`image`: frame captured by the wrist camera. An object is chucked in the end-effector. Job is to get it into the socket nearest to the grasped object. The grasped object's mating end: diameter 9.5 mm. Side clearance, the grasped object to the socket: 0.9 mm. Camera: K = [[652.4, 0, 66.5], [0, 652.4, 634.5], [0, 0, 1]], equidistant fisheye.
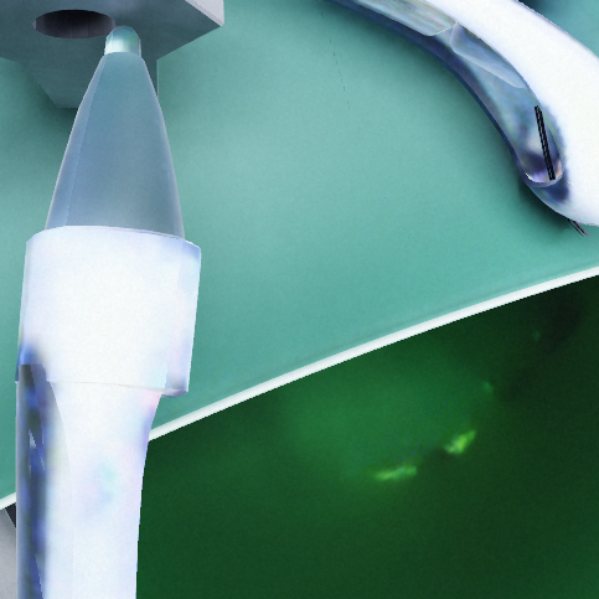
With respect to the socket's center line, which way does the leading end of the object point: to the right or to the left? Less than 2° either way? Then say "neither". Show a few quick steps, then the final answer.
Leading end at [123, 29]
50 mm back along its center line: [118, 380]
If it were straight, that would be at [120, 377]
The difference has a component of 3.8 px to the left
At about 7.79 px/mm, that's 3.8 / 7.79 = 0.5 mm
Its back end leans asin(0.5 / 50) = 1° that way, so its leading end points to the right
So: neither
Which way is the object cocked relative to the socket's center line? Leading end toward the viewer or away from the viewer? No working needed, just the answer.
Away
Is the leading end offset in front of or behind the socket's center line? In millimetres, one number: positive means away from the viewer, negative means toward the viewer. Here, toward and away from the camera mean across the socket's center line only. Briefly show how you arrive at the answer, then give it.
Leading end at [123, 29], socket at [74, 24]
Gap along the axis ≈ 2.6 mm
Pushed straight in, it lands at [123, 14]
Its miss has a component of 11.0 px toward the viewer
Scale that way ≈ 2.69 px/mm
Offset = 11.0 / 2.69 = 4.1 mm
So: -4.1
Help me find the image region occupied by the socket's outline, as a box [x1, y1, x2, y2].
[33, 9, 115, 38]
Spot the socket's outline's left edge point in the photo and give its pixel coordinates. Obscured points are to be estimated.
[32, 25]
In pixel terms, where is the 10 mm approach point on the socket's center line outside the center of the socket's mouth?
[74, 85]
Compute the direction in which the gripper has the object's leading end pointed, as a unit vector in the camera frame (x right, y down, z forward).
[0.02, -0.94, -0.34]
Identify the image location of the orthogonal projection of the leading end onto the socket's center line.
[74, 39]
